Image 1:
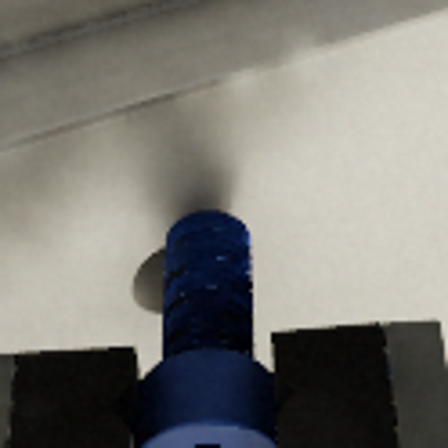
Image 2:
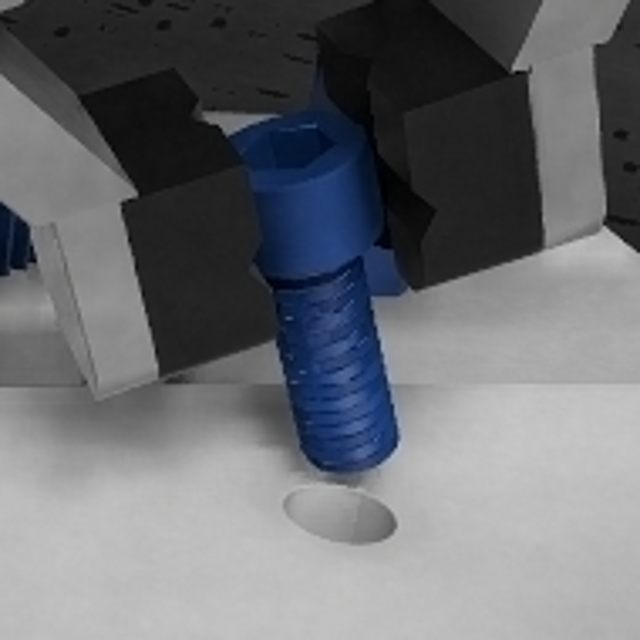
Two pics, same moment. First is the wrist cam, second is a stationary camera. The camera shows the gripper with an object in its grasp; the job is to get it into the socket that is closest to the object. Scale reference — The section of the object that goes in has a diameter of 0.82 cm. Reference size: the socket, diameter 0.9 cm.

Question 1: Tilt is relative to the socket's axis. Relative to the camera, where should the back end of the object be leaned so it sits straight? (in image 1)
Away from the camera

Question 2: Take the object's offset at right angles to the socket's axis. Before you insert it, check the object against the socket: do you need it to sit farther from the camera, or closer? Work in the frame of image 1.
Farther

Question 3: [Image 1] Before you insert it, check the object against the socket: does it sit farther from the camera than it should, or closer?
Closer

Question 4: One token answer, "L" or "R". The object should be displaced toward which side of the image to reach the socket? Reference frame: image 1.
L

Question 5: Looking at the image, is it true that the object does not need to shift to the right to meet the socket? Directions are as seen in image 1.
Yes

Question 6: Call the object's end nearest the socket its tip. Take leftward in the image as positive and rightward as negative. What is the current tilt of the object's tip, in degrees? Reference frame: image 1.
-20.9°

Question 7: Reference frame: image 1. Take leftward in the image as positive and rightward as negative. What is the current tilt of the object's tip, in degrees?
-20.9°

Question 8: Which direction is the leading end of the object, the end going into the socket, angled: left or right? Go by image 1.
right
